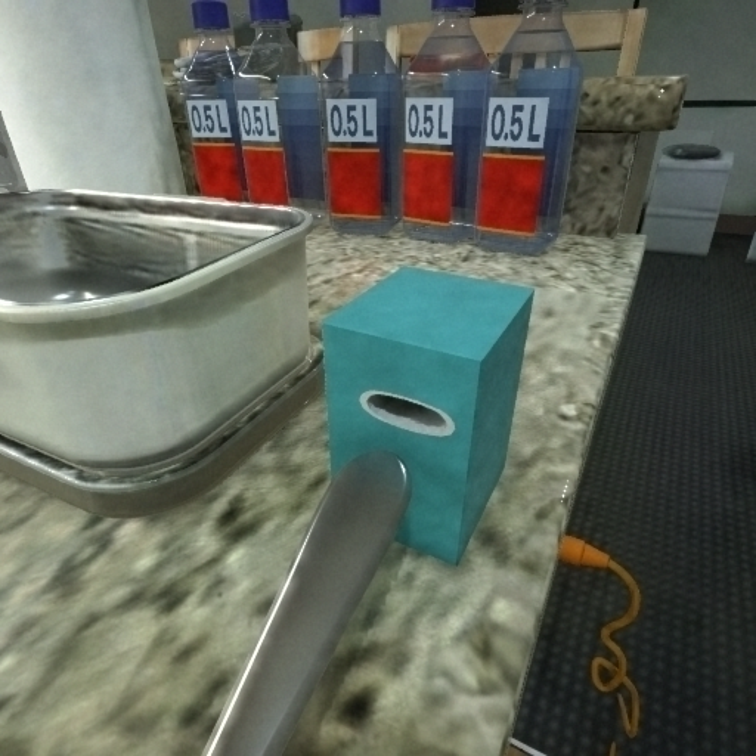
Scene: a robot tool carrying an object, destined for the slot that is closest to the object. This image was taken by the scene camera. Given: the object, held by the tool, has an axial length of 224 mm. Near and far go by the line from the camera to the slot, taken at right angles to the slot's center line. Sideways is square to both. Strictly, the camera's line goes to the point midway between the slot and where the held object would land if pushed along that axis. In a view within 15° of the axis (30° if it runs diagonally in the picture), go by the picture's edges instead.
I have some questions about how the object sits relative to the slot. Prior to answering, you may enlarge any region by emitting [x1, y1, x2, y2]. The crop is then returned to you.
[70, 296, 530, 756]
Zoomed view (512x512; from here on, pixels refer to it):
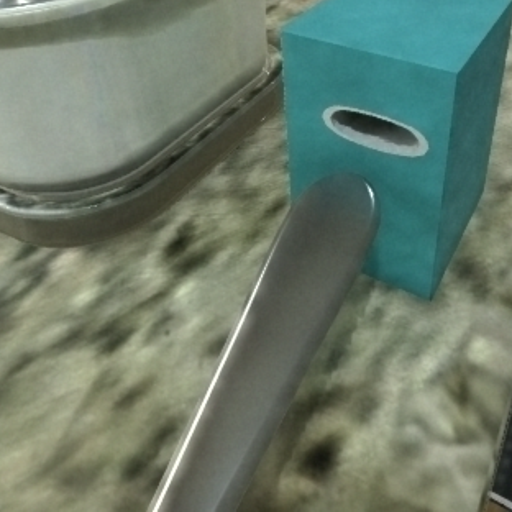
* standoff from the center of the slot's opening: 0.58 cm
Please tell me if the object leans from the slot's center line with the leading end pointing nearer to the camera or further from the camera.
nearer
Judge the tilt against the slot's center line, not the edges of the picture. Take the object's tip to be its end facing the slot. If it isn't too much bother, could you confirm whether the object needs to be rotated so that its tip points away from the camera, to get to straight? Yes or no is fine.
Yes
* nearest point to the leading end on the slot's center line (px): [361, 145]
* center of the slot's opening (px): [373, 131]
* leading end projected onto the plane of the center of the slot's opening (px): [367, 161]
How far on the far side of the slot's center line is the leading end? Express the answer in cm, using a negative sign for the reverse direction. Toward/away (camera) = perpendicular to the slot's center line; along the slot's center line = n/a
0.82
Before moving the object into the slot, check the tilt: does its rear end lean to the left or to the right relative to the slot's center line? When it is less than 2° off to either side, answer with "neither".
right
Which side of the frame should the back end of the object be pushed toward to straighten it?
Left
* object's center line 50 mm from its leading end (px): [243, 400]
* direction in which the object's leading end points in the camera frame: [0.37, -0.62, 0.69]
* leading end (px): [355, 175]
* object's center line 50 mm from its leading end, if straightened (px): [208, 358]
